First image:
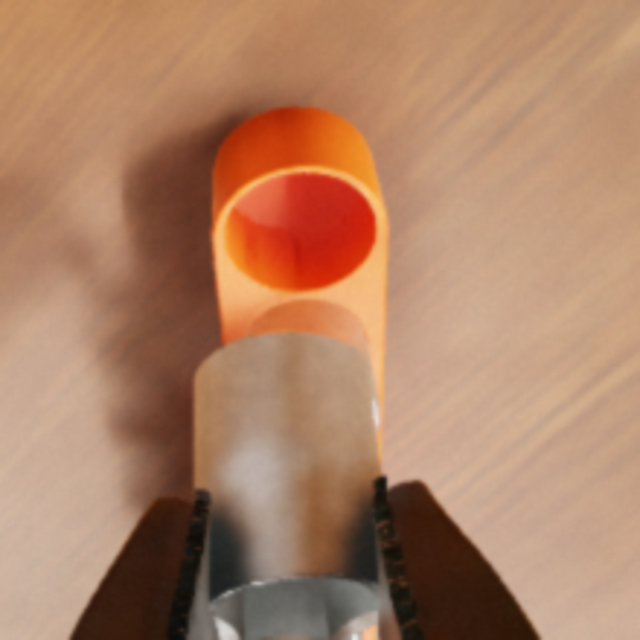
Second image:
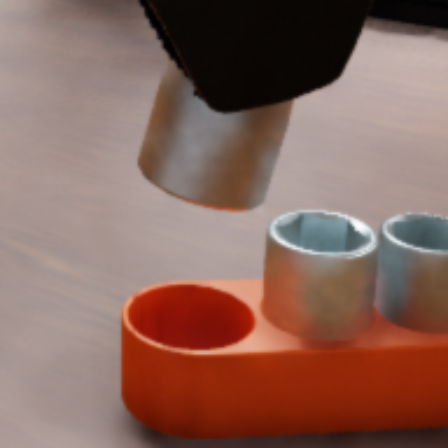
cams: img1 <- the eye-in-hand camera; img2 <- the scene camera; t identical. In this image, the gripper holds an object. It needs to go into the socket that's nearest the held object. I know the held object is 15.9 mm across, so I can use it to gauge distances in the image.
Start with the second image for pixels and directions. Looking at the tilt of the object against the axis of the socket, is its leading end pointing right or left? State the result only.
left

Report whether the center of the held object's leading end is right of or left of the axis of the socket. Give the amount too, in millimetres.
right, 0.5 mm

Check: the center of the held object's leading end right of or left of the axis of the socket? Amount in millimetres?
right, 0.5 mm

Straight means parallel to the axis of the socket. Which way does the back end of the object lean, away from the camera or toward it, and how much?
Away from the camera, 3 degrees.

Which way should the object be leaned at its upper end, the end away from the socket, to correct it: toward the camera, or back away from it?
Toward the camera

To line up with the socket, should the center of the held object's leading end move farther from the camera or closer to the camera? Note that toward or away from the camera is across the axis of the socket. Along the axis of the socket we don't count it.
farther
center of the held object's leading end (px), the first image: [281, 374]
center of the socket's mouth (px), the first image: [300, 233]
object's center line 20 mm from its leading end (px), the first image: [298, 607]
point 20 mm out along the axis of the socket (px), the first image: [316, 378]
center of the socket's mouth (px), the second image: [190, 315]
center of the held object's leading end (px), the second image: [199, 183]
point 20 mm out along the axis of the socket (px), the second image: [196, 167]
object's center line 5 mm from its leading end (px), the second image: [211, 144]
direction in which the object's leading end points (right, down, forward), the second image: [-0.25, 0.95, 0.20]
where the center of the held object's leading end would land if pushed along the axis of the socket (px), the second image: [193, 328]
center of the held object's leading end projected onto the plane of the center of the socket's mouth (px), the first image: [270, 234]
